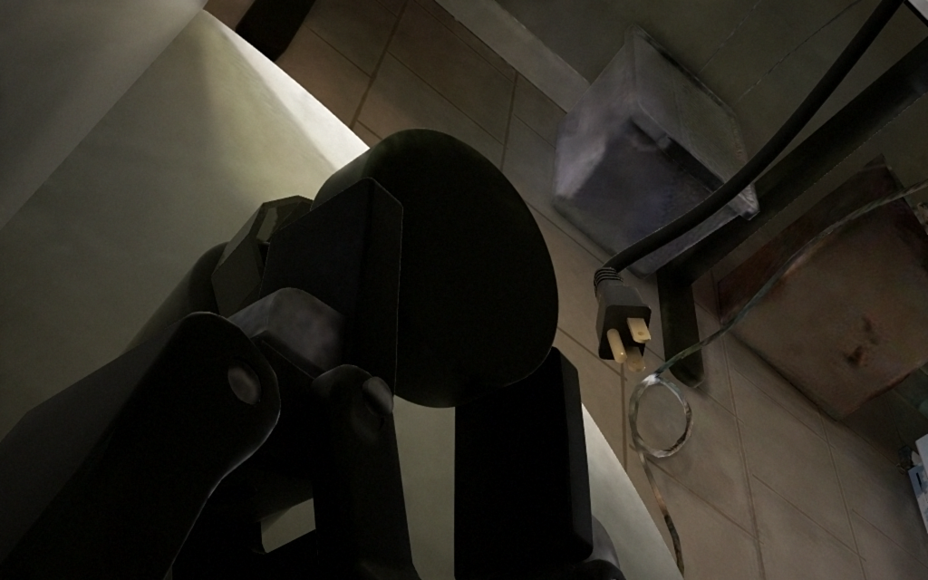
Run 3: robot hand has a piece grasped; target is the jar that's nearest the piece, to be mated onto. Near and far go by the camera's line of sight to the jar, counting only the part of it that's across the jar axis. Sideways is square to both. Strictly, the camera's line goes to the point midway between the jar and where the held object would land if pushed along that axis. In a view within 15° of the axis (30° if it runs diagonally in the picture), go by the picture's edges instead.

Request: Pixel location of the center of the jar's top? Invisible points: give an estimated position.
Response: (346, 282)
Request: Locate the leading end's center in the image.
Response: (409, 283)
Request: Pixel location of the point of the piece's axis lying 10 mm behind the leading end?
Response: (449, 261)
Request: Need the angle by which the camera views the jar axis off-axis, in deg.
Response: 57
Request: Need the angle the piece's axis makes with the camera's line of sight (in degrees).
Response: 49
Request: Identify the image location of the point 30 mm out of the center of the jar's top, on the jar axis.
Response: (458, 165)
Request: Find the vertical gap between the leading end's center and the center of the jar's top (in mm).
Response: 7.7
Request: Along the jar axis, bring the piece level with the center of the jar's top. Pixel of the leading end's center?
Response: (381, 310)
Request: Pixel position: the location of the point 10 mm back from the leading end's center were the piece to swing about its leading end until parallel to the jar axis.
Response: (446, 246)
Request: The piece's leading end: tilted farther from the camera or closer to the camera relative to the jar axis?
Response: Farther
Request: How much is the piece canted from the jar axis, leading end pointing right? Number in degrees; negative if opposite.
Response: -11
